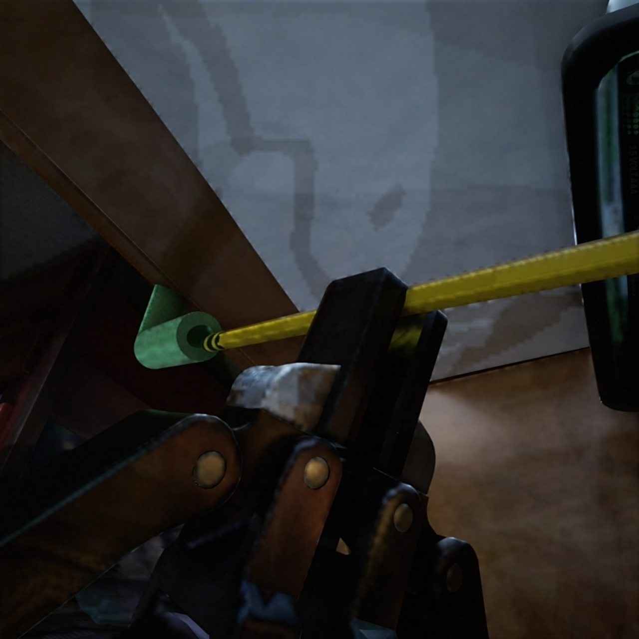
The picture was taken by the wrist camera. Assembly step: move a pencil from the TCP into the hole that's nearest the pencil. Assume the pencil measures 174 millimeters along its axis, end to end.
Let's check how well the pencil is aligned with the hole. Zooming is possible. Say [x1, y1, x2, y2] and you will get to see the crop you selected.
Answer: [150, 300, 250, 400]
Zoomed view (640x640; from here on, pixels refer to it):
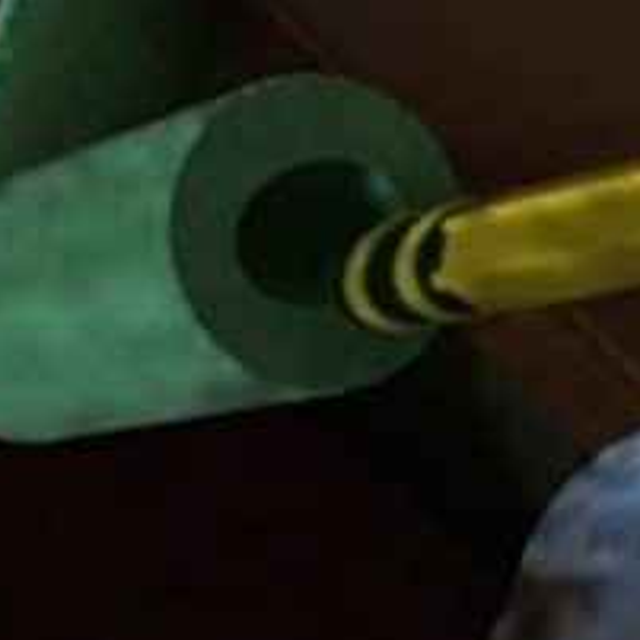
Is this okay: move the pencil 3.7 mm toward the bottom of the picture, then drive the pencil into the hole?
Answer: No. That move goes the wrong way. Move the pencil 3.7 mm toward the top of the picture. Then guide it straight in.
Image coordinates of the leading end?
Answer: (390, 280)
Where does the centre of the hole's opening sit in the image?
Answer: (321, 232)
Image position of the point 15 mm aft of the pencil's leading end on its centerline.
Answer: (510, 254)
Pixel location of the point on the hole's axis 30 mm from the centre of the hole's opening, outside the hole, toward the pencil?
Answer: (548, 172)
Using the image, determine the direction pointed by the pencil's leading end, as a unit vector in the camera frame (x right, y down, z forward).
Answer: [-0.59, 0.13, 0.79]
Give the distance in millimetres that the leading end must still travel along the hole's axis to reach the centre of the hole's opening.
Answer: 7.6 mm
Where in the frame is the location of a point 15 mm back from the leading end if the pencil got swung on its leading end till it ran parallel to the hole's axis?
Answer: (504, 255)
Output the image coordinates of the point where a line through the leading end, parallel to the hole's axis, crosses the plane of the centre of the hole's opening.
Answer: (338, 292)
